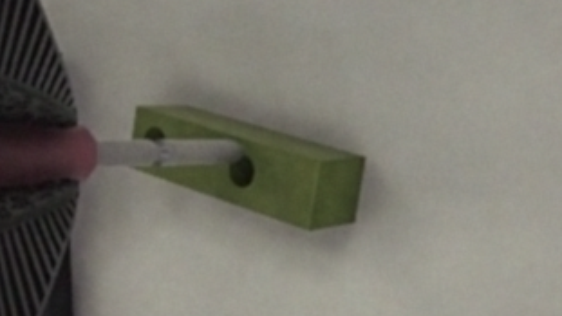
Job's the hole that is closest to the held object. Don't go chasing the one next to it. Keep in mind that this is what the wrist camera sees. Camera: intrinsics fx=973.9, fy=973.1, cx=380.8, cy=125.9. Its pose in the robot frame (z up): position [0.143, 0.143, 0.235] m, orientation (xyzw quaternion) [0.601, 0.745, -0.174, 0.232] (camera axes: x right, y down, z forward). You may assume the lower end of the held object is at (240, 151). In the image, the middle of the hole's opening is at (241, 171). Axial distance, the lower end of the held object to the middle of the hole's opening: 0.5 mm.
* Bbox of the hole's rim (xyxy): [229, 154, 254, 188]
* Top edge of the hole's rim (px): (240, 153)
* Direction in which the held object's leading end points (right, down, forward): [0.49, 0.01, 0.87]
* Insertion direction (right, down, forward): [0.55, -0.02, 0.83]
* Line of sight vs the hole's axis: 42°
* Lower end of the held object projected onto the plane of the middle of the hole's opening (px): (241, 151)
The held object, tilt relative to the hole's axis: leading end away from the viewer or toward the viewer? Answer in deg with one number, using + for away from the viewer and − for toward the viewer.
4
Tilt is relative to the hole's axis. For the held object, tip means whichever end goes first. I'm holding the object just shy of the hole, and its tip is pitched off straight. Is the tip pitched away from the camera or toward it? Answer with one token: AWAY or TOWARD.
AWAY
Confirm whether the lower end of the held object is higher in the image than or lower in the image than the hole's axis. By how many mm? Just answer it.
Higher, 5.0 mm
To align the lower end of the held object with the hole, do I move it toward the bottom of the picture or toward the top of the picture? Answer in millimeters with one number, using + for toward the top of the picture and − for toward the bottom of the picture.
-5.0
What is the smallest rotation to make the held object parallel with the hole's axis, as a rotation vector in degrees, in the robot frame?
[3, 3, 0]
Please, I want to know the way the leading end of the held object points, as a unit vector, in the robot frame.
[0.05, -0.06, -1.00]
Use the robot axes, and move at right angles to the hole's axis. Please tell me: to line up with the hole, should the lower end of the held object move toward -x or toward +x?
+x
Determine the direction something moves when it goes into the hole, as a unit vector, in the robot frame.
[0.00, 0.00, -1.00]
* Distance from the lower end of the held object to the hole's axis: 5.0 mm
